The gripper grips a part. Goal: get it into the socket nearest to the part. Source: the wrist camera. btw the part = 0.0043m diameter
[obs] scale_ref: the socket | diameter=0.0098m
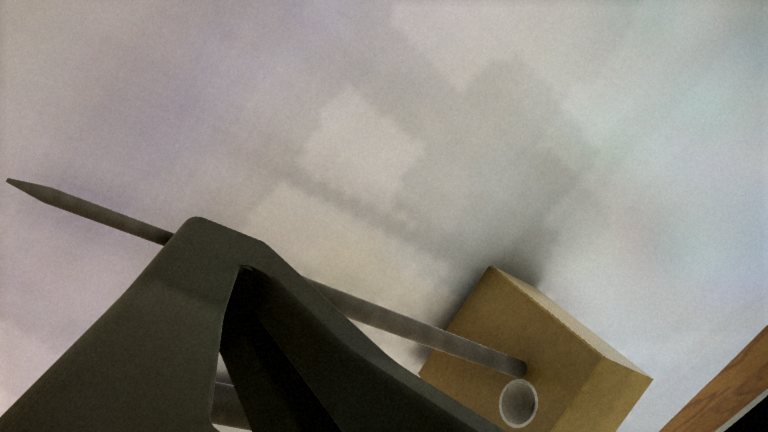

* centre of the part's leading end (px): [519, 369]
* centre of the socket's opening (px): [517, 403]
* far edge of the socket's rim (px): [502, 397]
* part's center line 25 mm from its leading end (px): [450, 343]
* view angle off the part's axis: 38°
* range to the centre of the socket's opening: 14.4 cm
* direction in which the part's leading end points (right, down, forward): [0.74, 0.38, 0.55]
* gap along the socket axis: 0.05 cm
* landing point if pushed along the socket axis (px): [520, 369]

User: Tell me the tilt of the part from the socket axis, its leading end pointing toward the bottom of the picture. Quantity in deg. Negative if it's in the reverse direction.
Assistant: 0

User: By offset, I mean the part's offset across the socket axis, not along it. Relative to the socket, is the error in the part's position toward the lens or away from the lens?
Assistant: Away from the lens

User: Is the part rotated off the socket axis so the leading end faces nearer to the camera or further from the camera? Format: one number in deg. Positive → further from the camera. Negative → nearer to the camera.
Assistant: 1

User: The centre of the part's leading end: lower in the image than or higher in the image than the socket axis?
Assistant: higher

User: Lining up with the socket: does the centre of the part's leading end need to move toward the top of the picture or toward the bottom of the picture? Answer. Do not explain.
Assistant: down
